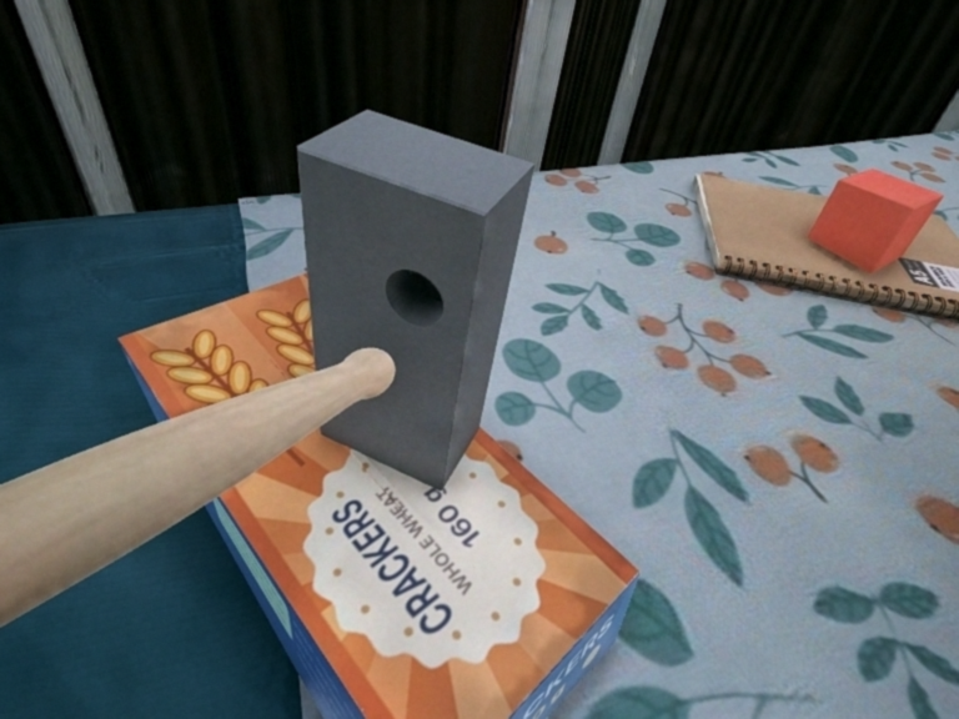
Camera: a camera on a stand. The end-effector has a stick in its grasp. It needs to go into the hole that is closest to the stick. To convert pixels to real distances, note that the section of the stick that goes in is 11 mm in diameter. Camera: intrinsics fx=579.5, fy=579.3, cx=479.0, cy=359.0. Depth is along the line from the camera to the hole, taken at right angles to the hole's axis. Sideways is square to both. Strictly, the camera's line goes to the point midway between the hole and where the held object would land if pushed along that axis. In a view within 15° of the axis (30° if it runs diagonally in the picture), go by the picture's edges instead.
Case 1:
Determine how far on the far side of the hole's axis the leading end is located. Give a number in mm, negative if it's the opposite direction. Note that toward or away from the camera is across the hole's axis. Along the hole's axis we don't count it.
3.2
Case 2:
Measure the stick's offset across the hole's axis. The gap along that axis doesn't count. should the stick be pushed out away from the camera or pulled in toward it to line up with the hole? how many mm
pulled in toward the camera, 3.2 mm
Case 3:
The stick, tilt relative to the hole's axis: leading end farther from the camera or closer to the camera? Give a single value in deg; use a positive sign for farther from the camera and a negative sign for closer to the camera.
9.5
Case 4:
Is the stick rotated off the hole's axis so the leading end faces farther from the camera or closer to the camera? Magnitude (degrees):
Farther, 9.5 degrees
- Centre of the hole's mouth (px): (414, 298)
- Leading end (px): (387, 363)
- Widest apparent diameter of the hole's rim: 66 px
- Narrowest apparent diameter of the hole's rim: 46 px
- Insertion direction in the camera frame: [0.41, -0.59, 0.70]
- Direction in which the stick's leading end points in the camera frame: [0.50, -0.30, 0.81]
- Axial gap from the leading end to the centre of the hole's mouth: 18.5 mm
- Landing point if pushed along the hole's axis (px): (424, 320)
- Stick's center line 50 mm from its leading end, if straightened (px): (238, 533)
